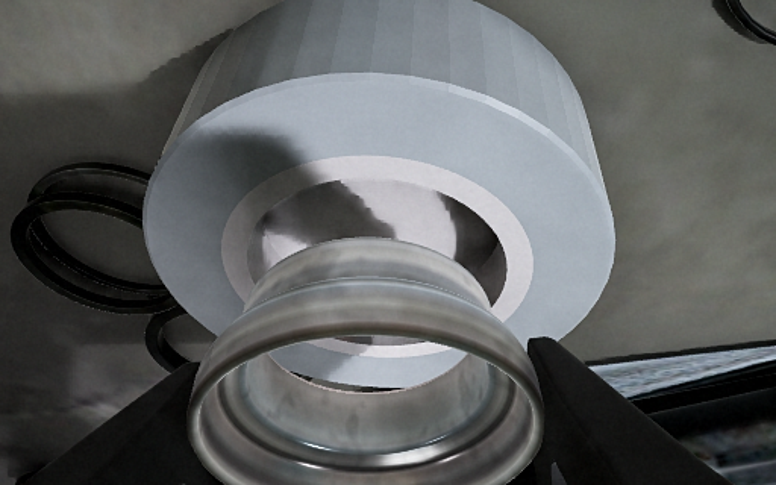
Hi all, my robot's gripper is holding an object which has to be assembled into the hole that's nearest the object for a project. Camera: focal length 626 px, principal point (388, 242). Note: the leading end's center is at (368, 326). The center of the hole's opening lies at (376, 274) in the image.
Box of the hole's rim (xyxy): [247, 178, 506, 345]
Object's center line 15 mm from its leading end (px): (367, 423)
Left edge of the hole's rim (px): (247, 263)
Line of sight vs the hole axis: 51 degrees
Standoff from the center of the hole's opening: 13.6 mm
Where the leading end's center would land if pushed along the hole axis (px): (375, 252)
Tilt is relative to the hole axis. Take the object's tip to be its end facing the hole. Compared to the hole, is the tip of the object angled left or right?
Left.
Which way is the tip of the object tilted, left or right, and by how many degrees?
Left, 4 degrees
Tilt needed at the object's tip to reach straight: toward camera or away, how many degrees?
Toward, 6°
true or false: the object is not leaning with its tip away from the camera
false
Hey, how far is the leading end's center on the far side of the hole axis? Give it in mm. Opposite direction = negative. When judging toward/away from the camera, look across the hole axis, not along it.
-5.3
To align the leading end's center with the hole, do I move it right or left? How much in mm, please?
Right, 0.5 mm
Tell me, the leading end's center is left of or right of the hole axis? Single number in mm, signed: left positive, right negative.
0.5
